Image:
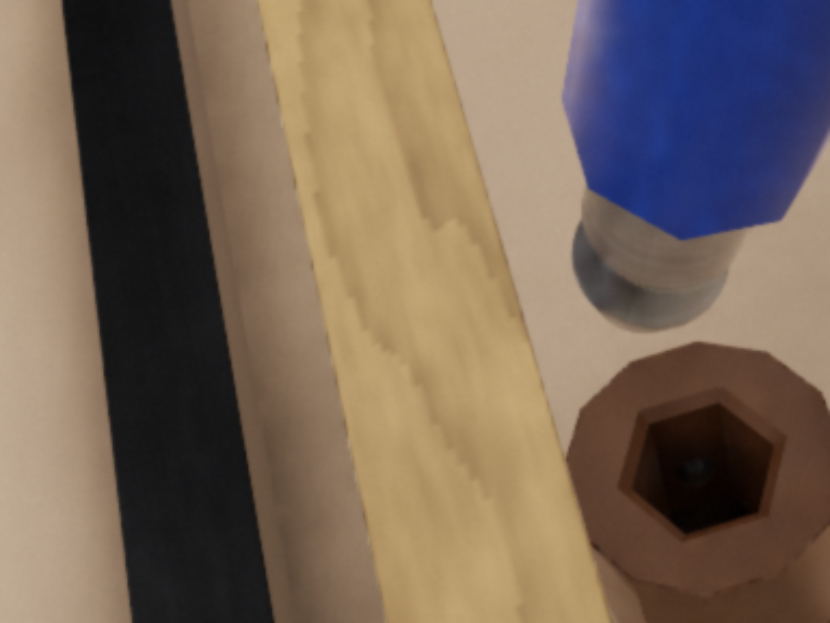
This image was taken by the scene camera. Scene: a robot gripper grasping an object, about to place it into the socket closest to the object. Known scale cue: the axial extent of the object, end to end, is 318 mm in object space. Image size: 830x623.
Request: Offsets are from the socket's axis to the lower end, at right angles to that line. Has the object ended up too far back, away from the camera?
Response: No
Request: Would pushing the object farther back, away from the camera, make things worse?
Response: No
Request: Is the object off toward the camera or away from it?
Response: toward
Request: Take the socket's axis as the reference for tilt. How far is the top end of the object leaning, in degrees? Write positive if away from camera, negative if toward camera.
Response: -9°
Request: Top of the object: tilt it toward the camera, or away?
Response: Away
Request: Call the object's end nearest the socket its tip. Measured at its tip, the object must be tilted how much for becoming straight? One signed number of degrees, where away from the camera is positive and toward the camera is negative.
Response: -9°
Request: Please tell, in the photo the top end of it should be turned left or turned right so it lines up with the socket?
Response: left
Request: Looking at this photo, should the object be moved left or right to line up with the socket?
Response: It should be moved right.
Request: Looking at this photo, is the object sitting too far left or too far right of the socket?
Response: It's sitting too far left.
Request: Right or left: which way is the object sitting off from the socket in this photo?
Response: left
